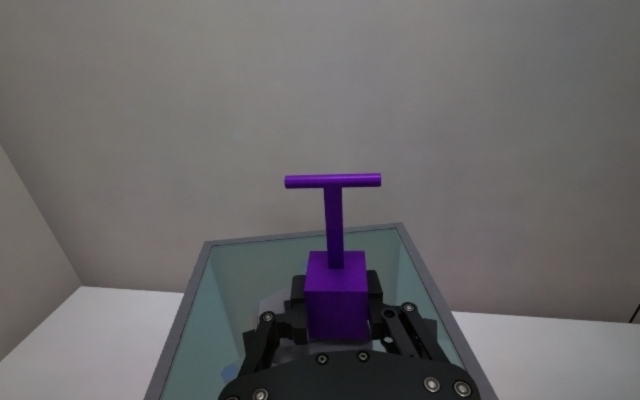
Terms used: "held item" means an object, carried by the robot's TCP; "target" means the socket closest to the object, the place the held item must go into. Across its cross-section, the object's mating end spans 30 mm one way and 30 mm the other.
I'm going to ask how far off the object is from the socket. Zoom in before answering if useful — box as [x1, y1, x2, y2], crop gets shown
[200, 140, 460, 400]
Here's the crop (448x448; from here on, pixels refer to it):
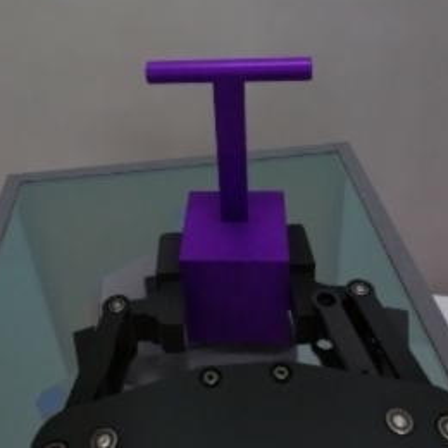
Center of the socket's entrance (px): [191, 307]
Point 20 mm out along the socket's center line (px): [187, 264]
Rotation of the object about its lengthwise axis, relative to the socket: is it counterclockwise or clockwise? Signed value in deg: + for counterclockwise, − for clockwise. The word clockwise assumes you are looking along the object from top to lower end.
-10
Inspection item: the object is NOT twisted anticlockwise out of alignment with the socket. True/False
True
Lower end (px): [238, 303]
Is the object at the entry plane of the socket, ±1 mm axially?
No
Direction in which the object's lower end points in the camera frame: [0.06, 0.87, 0.49]
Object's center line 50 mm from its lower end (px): [232, 178]
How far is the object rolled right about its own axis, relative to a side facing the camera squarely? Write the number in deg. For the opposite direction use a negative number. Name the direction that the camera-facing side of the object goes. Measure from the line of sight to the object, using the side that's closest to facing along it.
-3
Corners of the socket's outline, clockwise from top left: [143, 276], [232, 266], [247, 342], [144, 356]
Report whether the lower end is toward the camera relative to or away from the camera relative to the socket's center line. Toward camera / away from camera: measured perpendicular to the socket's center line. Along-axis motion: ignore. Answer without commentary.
Toward
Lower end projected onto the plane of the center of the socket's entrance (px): [239, 312]
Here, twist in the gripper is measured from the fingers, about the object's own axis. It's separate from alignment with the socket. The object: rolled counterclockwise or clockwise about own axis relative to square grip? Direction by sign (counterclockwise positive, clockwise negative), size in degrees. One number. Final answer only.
-6
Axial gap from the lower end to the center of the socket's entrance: 4.6 mm
